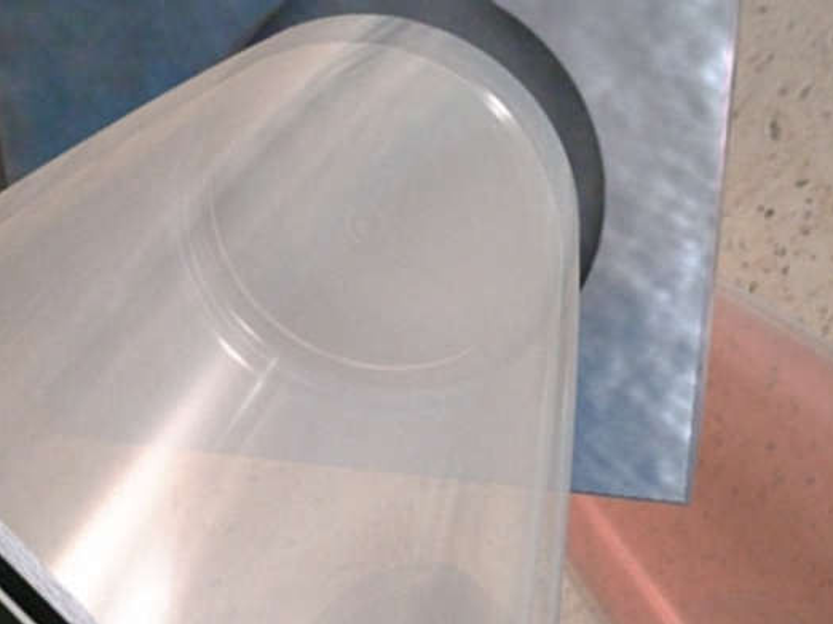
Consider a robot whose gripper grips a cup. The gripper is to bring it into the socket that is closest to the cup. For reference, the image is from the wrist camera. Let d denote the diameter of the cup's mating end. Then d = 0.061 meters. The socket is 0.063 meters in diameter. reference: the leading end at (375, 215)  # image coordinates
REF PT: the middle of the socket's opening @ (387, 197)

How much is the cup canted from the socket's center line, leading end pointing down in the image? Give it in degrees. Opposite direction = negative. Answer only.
-6
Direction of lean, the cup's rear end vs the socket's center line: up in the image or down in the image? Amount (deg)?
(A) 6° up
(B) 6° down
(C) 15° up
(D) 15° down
B
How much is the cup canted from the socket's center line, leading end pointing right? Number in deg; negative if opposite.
-2
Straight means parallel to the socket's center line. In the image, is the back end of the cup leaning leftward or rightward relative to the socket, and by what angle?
Rightward, 2°
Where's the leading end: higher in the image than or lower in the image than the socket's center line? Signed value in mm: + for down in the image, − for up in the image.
1.4
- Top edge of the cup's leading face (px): (377, 11)
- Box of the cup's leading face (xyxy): [187, 12, 579, 386]
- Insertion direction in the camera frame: [0.33, -0.47, 0.82]
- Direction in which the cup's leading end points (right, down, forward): [0.31, -0.56, 0.77]
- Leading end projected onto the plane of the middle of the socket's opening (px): (383, 205)
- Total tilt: 6°
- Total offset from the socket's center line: 1.5 mm
